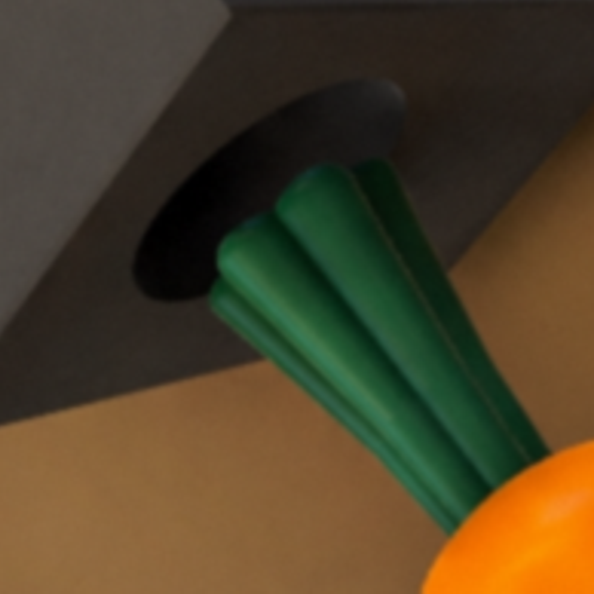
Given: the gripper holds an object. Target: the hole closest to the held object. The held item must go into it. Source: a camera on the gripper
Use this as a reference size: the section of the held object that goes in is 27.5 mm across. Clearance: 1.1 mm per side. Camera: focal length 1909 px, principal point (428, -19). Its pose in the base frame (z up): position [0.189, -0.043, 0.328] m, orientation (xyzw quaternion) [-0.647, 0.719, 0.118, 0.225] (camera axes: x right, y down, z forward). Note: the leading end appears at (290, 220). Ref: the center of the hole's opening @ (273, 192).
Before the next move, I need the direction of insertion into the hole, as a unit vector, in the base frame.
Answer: [0.79, 0.62, 0.00]

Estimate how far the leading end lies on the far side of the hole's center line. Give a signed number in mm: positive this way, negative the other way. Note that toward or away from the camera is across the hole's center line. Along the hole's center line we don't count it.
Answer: -2

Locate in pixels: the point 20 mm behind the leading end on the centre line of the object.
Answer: (423, 393)

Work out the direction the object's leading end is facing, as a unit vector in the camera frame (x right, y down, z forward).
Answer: [-0.60, -0.68, 0.43]

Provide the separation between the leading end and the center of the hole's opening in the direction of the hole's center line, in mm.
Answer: 4

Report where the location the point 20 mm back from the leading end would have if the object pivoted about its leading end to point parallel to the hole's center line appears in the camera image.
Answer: (421, 395)

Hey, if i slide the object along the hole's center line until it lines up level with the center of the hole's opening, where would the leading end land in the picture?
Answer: (266, 188)
